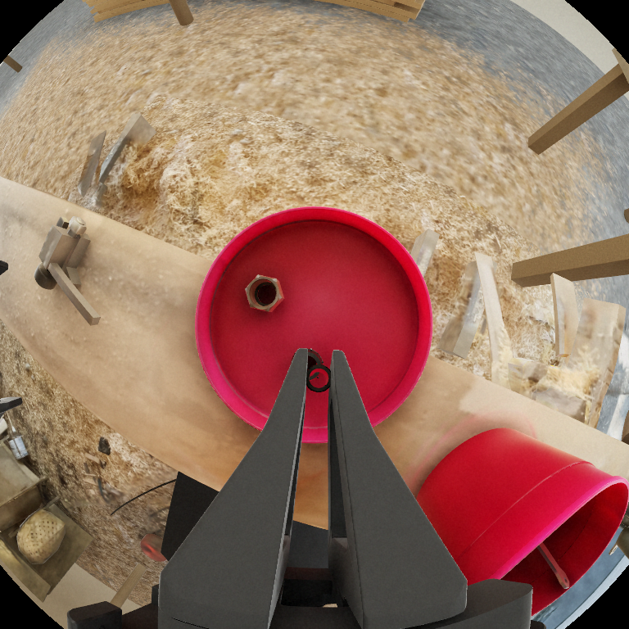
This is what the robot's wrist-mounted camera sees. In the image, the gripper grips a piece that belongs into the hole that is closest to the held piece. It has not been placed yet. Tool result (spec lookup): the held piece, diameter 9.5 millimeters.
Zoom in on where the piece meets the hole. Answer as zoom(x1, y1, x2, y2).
zoom(260, 330, 360, 430)
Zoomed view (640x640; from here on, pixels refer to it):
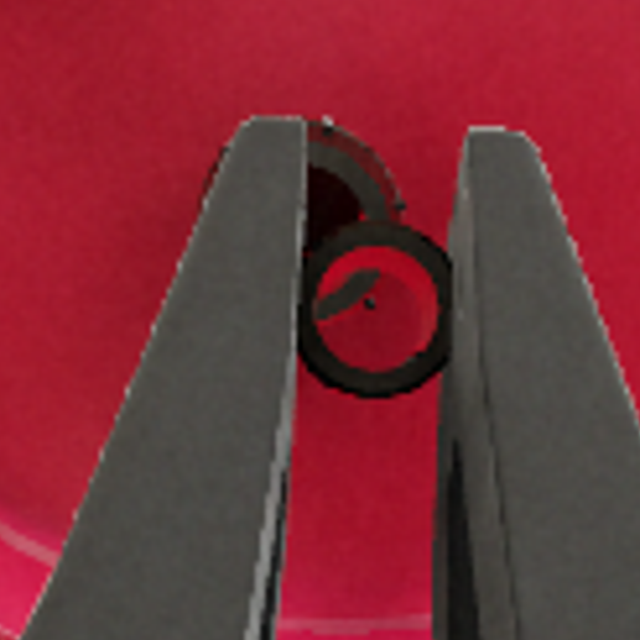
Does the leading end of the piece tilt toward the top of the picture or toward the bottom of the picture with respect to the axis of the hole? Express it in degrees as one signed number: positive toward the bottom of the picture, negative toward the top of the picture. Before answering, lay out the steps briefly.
Leading end at (368, 321)
10 mm back along its center line: (373, 313)
If it were straight, that would be at (369, 364)
The difference has a component of 49.5 px toward the top of the picture
At about 17.33 px/mm, that's 49.5 / 17.33 = 2.9 mm
Its back end leans asin(2.9 / 10) = 17° that way, so its leading end points toward the bottom of the picture
Answer: +17
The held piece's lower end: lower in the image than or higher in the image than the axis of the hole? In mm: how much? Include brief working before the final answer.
Leading end at (368, 321), hole at (297, 232)
Gap along the axis ≈ 20.9 mm
Pushed straight in, it lands at (367, 252)
Its miss has a component of 19.8 px toward the bottom of the picture
Scale that way ≈ 13.46 px/mm
Offset = 19.8 / 13.46 = 1.5 mm
Answer: lower, 1.5 mm
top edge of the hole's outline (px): (297, 162)
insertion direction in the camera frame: [0.01, -0.01, 1.00]
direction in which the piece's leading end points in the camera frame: [-0.02, 0.28, 0.96]
